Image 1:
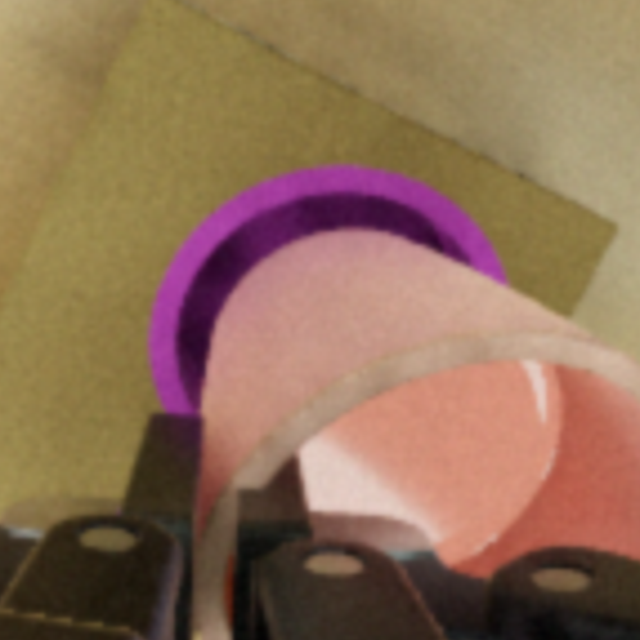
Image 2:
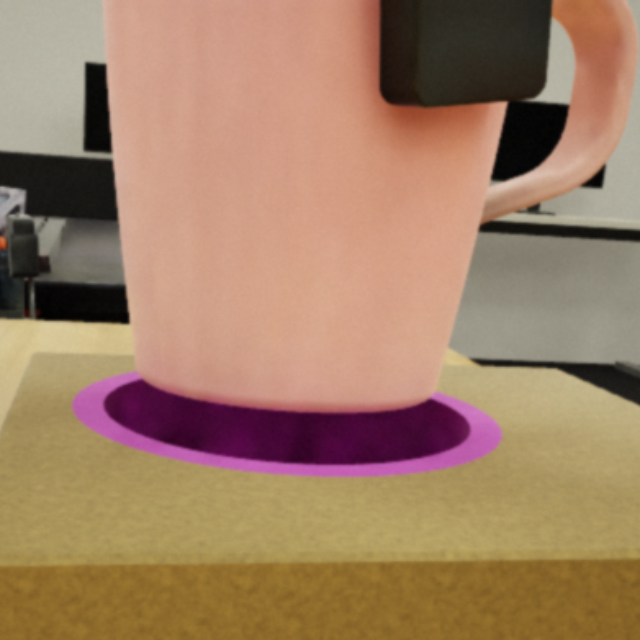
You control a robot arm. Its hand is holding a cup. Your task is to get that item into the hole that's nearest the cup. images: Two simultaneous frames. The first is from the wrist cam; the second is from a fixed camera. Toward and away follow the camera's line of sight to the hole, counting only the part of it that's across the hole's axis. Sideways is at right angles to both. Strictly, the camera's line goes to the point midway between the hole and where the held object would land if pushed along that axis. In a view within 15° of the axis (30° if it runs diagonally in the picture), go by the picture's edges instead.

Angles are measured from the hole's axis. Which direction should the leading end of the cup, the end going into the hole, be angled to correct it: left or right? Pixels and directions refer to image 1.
right

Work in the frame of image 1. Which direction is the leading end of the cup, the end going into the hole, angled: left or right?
left

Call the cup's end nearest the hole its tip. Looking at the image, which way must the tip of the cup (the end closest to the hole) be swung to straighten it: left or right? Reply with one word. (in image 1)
right

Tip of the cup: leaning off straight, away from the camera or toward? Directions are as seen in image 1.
Toward

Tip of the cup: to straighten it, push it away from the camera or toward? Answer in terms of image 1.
Away
